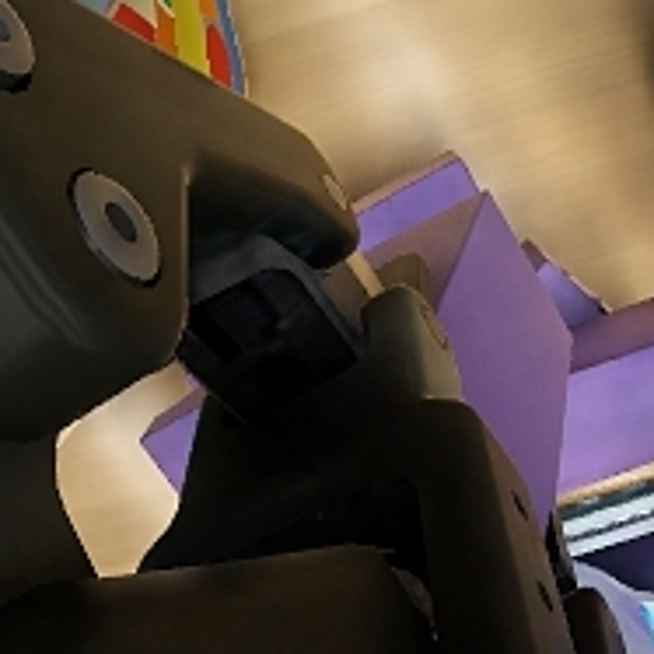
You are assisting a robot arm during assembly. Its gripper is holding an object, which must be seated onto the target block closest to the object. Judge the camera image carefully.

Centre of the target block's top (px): (384, 266)
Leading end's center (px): (379, 334)
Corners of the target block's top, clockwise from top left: (251, 273), (461, 154), (518, 260), (311, 371)
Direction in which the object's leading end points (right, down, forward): [0.25, -0.43, 0.87]

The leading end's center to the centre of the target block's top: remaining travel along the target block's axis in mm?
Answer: Hard to tell when looking along the axis: probably 74 to 100 mm. A side view would settle it.
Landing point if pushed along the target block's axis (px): (382, 257)

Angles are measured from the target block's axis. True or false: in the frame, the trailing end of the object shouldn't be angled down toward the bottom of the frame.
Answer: True

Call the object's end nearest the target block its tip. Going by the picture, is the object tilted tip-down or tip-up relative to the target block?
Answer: tip-up

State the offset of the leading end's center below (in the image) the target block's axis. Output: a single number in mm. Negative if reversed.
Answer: -2.8

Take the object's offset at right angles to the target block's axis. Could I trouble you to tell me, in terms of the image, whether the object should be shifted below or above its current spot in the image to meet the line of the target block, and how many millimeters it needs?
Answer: Below, 2.8 mm

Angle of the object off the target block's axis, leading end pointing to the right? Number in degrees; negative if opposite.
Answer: 14

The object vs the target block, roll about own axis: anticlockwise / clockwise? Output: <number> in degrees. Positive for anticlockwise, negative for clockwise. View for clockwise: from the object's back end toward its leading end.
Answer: 2
